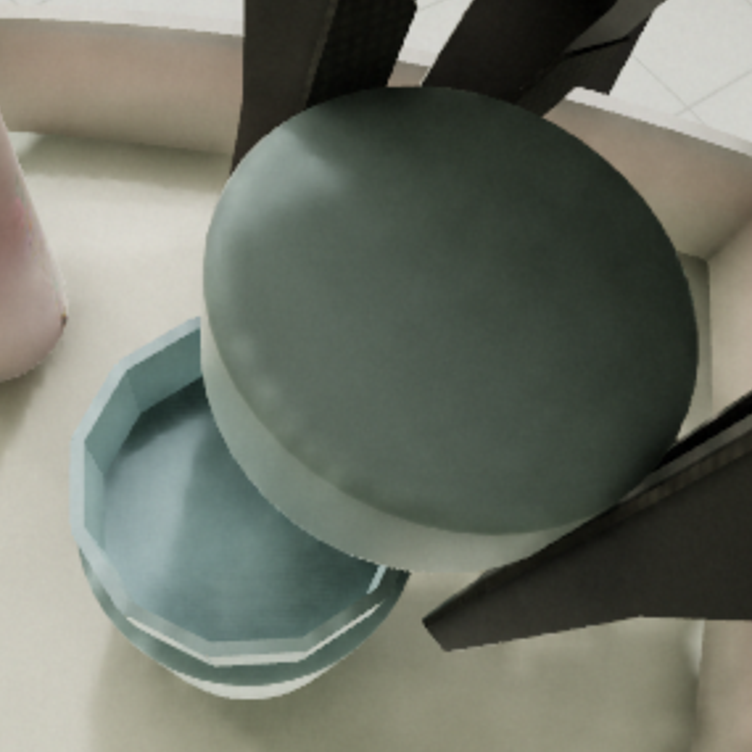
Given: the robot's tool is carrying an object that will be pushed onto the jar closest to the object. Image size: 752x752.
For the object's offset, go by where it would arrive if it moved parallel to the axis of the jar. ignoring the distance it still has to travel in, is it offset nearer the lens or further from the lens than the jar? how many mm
further from the lens, 13 mm
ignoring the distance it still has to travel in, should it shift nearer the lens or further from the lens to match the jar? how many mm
nearer the lens, 13 mm
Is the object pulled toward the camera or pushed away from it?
pushed
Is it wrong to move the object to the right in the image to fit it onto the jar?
Yes
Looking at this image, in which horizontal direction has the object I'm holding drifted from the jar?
To the right.
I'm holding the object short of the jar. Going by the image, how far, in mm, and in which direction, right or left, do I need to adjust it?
14 mm, left
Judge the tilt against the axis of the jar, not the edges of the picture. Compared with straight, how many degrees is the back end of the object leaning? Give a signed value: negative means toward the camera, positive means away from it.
+3°
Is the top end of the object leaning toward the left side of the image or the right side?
Right side
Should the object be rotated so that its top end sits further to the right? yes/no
no
